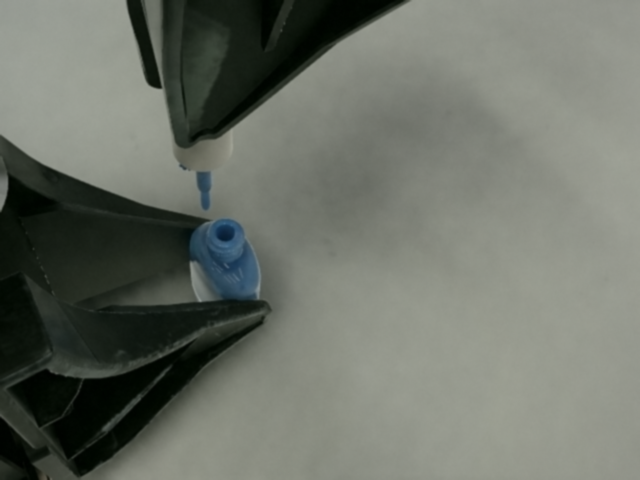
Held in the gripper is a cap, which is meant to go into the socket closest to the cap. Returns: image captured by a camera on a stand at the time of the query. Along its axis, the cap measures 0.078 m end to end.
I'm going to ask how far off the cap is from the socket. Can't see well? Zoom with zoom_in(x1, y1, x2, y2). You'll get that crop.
zoom_in(140, 140, 270, 270)
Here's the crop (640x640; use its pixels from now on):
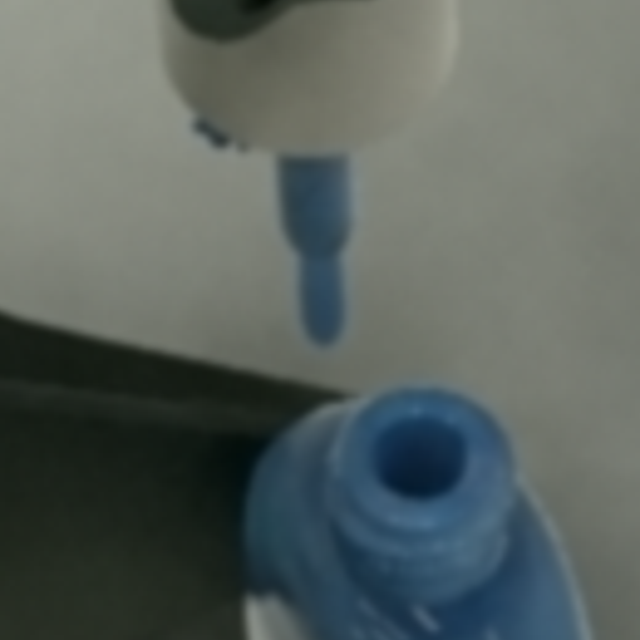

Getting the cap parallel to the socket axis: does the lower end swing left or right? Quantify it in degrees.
left, 0.4°

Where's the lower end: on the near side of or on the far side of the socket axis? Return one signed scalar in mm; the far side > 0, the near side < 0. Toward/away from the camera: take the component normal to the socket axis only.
7.7

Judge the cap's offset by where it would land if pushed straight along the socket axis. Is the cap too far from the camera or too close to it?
Too far from the camera, by 7.7 mm.

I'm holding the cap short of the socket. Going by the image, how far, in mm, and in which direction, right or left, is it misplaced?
6.2 mm, left

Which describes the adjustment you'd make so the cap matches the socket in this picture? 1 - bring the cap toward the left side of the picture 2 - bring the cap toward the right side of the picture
2

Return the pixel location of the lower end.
(323, 339)

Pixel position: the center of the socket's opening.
(420, 456)

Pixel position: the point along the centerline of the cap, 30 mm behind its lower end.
(309, 79)

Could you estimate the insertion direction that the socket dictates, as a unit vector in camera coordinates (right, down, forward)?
[-0.14, 0.47, 0.87]

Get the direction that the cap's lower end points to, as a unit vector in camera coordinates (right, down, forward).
[-0.13, 0.46, 0.88]

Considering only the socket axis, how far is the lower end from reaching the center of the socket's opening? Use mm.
2.1 mm

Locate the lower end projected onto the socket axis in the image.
(420, 440)

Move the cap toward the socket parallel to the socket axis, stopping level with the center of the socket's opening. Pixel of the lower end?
(324, 355)
